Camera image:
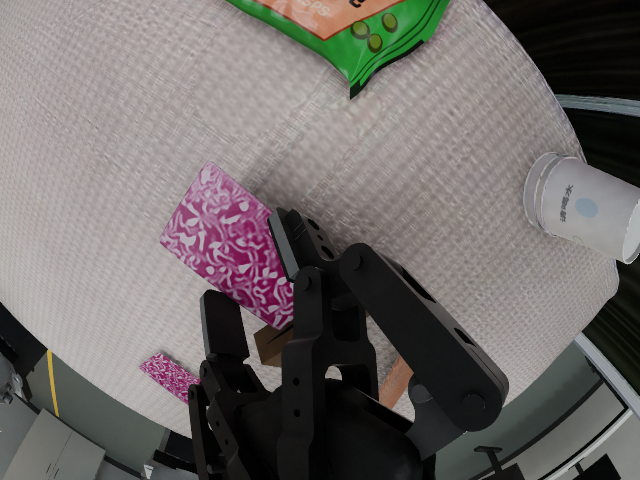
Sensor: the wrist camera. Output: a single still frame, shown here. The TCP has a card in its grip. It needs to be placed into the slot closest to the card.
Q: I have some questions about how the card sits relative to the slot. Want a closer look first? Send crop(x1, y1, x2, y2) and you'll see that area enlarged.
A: crop(140, 150, 430, 440)
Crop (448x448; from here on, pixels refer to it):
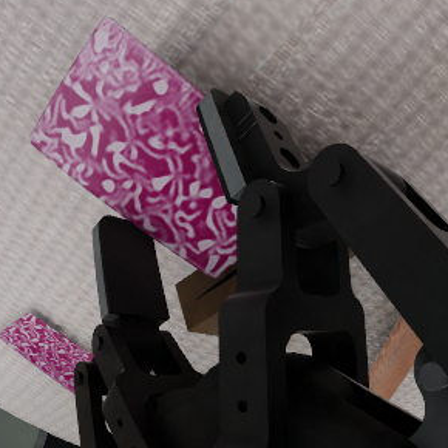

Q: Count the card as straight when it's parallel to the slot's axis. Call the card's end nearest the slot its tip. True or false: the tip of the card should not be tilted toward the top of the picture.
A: False

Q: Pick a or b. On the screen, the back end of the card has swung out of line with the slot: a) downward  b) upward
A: b

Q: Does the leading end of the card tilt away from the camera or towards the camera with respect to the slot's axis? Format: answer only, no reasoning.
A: Towards

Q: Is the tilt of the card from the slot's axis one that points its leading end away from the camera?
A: No

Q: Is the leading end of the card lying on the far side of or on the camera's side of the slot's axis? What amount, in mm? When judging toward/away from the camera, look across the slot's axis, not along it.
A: 6.0 mm to the camera's side

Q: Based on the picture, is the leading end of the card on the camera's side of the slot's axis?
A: Yes

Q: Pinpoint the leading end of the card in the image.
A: x=264, y=238

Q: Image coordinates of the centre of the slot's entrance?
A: x=260, y=255

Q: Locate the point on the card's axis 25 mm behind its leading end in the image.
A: x=208, y=198

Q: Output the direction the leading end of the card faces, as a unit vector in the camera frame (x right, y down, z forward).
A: [0.73, 0.61, 0.30]

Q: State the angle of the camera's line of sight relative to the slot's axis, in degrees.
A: 37

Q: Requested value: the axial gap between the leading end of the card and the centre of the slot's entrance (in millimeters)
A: 10.0

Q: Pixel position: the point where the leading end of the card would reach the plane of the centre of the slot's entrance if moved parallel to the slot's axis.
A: x=279, y=245
